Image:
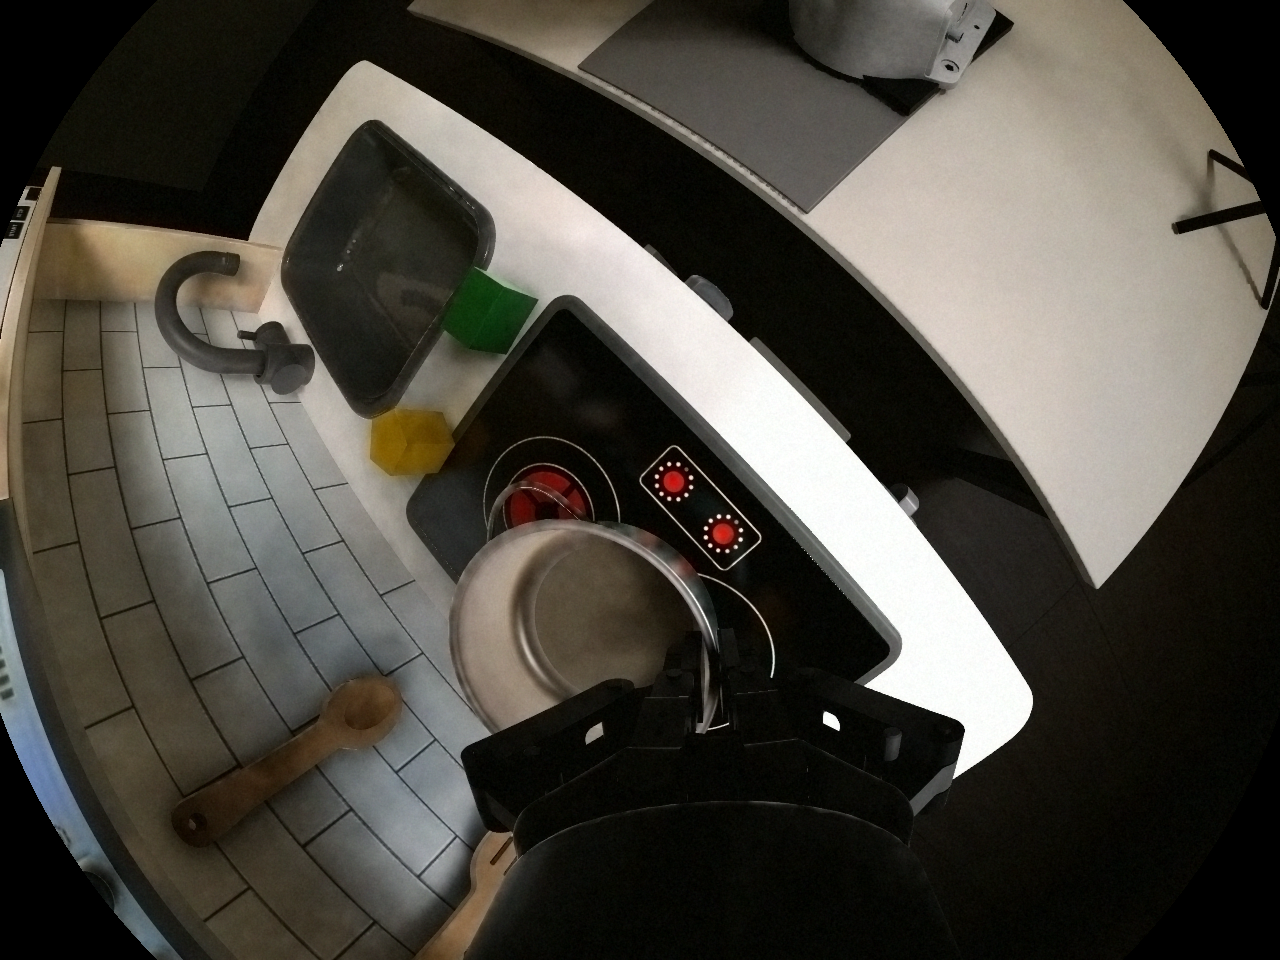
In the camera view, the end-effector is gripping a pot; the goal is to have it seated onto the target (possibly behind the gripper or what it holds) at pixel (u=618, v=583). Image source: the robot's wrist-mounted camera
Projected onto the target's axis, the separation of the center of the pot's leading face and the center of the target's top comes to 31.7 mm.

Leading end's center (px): x=610, y=627
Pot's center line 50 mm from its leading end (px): x=571, y=664
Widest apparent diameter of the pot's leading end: 192 px
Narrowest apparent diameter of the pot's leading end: 171 px
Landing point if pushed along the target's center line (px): x=630, y=603

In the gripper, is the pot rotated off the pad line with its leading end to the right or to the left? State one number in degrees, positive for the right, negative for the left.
+8

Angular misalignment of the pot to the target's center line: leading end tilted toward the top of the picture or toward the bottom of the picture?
Down

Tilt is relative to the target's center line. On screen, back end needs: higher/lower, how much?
Lower, 7°

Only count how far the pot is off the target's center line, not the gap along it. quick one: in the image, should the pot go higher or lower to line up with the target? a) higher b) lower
a

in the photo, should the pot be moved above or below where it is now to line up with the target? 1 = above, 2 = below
1

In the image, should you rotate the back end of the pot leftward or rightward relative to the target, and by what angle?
Leftward, 3°

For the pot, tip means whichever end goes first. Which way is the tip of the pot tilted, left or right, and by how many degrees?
Left, 3 degrees
